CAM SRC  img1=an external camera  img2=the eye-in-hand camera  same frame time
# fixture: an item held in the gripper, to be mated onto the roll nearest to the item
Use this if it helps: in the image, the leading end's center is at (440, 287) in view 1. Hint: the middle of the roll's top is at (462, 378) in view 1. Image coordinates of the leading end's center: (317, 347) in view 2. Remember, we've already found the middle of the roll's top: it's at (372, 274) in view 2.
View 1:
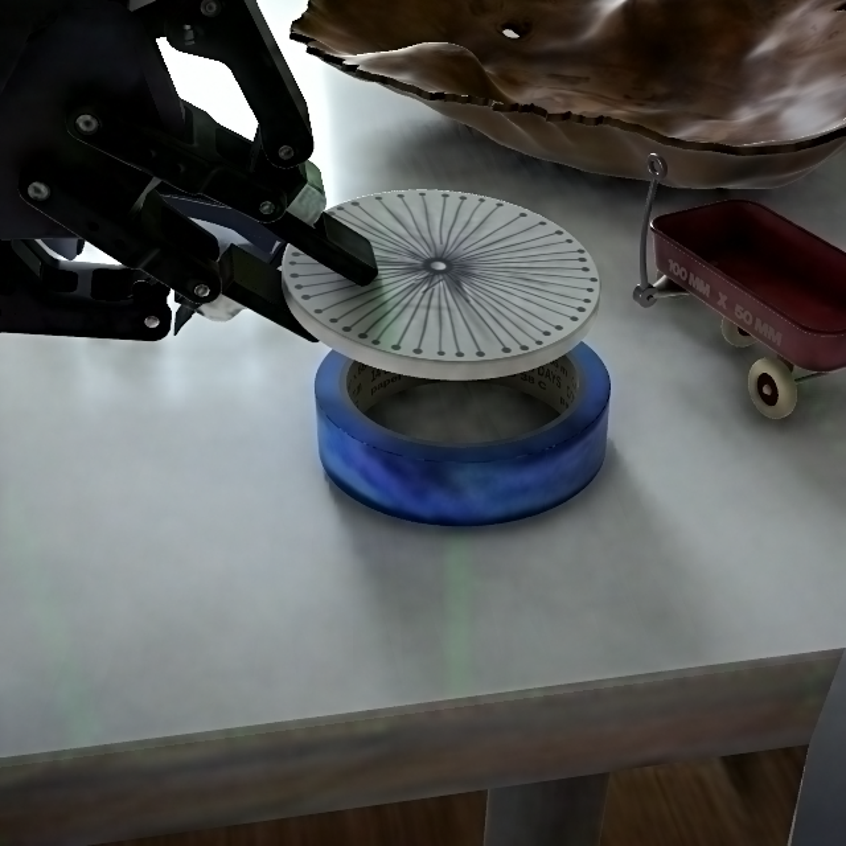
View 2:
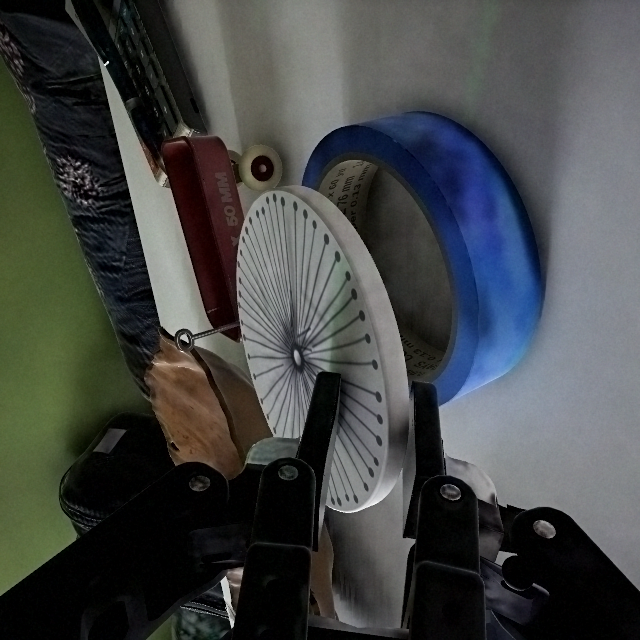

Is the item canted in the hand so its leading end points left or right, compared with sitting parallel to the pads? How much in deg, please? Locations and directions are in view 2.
right, 54 degrees
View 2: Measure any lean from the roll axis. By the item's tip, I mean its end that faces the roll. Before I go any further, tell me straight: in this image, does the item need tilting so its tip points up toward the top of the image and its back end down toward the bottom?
Yes
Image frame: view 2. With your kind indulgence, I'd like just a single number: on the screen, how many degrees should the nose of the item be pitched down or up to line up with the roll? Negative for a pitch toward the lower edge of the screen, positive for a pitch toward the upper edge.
+7°
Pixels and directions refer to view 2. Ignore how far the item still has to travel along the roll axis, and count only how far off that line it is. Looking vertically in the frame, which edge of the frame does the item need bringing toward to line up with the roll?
The top edge
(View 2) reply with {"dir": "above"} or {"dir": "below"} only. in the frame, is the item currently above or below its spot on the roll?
{"dir": "below"}
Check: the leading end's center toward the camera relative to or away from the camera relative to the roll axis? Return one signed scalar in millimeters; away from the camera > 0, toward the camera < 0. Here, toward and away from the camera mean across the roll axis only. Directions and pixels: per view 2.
+7
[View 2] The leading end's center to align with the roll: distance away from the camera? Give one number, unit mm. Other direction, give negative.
-7
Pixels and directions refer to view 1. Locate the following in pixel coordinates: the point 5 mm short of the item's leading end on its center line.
(441, 274)
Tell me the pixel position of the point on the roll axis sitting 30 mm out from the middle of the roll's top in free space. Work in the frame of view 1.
(462, 296)
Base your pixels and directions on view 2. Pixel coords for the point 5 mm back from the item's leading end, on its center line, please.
(303, 350)
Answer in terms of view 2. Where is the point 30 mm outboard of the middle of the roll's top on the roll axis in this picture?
(294, 303)
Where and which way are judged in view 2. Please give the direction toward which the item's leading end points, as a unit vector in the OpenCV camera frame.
[0.88, -0.21, 0.43]
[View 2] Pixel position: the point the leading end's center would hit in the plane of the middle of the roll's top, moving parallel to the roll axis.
(379, 321)
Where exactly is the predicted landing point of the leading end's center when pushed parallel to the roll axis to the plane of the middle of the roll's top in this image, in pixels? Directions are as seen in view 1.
(440, 354)
